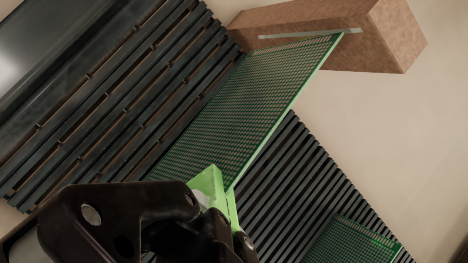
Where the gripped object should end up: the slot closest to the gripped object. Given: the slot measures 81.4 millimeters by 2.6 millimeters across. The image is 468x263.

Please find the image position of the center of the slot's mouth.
[301, 34]
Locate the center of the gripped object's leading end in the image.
[291, 43]
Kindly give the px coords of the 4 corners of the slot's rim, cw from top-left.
[263, 35], [349, 28], [351, 32], [265, 38]
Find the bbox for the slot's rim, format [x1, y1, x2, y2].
[263, 28, 351, 38]
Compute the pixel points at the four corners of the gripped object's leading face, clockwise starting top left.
[250, 51], [343, 31], [344, 33], [252, 52]
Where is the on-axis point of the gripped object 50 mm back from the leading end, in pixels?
[242, 105]
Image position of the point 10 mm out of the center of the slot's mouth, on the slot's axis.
[290, 46]
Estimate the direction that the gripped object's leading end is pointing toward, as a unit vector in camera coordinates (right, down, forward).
[0.57, -0.75, 0.33]
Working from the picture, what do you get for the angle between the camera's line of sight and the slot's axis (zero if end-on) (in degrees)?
62 degrees
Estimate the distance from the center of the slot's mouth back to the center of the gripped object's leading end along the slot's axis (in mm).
8.8 mm
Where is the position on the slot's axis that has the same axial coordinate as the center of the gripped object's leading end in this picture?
[292, 44]
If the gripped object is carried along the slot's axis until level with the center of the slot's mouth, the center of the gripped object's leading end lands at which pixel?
[300, 33]
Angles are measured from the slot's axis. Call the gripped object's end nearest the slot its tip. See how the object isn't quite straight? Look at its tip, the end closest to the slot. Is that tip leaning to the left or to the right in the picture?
Left
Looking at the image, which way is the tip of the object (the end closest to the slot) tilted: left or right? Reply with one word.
left
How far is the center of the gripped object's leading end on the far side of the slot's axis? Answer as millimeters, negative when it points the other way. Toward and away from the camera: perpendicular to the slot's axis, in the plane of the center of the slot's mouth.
-0.2
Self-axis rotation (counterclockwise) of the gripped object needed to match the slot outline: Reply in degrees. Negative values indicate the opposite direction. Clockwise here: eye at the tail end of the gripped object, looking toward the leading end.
-1
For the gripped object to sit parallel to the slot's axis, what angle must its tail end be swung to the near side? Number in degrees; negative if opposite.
-8
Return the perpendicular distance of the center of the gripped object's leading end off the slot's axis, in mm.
0.8 mm
